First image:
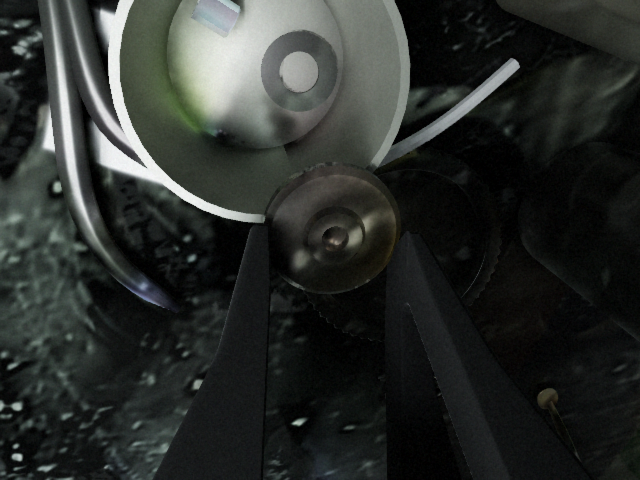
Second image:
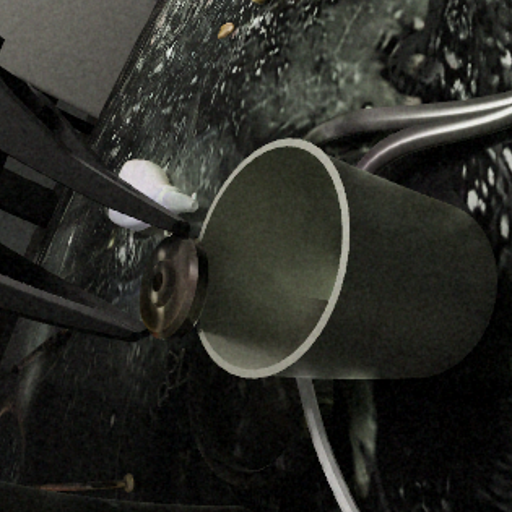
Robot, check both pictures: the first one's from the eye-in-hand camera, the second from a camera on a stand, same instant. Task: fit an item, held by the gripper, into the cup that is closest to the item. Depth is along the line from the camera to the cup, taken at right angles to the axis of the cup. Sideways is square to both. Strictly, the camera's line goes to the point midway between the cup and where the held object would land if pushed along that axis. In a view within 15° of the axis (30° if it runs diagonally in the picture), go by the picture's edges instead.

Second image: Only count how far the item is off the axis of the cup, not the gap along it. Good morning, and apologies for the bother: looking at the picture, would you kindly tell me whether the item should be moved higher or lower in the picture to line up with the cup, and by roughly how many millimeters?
Higher, by 13.8 mm

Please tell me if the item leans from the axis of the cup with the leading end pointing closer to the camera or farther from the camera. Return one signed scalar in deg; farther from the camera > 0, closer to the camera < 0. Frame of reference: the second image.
-0.9

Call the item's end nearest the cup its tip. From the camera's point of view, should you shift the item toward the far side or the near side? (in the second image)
The near side

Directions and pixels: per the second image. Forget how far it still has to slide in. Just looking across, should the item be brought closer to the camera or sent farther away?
closer
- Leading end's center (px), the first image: (330, 226)
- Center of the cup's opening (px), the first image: (265, 84)
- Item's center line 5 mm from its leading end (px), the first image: (333, 235)
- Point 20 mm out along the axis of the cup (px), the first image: (271, 99)
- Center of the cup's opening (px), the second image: (258, 255)
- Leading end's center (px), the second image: (181, 288)
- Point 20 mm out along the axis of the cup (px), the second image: (182, 231)
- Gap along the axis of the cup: 0.5 mm
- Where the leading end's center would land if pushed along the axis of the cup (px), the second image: (183, 288)
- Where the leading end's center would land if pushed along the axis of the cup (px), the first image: (329, 225)
